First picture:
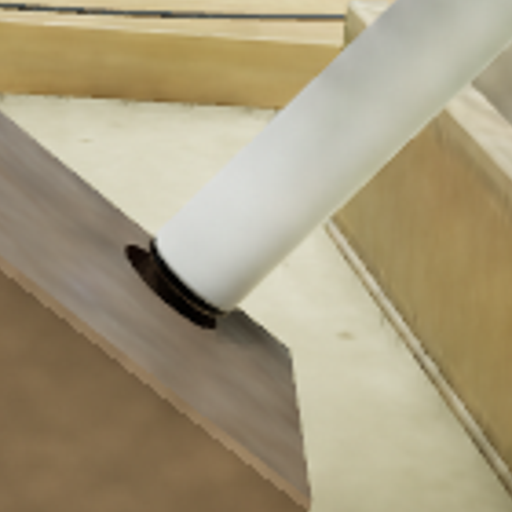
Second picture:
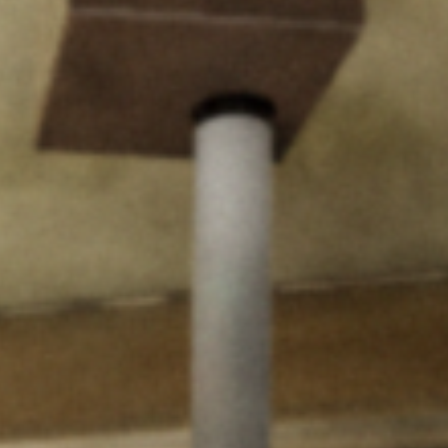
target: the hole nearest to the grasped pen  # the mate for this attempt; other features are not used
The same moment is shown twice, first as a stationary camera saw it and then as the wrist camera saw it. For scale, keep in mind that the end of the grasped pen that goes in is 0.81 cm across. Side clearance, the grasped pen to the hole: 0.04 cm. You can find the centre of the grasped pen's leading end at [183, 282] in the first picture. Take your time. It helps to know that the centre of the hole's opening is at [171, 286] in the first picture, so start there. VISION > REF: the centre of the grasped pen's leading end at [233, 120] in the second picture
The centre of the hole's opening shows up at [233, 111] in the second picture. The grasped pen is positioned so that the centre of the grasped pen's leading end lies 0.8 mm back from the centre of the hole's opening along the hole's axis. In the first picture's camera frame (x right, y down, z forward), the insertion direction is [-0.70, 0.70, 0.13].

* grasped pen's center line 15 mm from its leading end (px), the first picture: [324, 145]
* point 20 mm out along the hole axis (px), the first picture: [353, 96]
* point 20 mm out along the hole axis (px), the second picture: [234, 287]
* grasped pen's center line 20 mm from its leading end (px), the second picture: [231, 298]
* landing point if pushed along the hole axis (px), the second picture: [233, 113]
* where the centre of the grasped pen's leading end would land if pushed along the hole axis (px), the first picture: [176, 290]

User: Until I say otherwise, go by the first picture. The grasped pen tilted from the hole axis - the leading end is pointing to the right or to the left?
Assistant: left

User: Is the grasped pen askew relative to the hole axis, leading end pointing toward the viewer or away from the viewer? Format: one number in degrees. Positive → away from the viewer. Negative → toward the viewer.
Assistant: -0.2

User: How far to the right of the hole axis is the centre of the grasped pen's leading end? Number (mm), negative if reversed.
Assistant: 0.4

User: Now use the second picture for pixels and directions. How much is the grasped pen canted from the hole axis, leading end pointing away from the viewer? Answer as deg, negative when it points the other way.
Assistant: -2.0
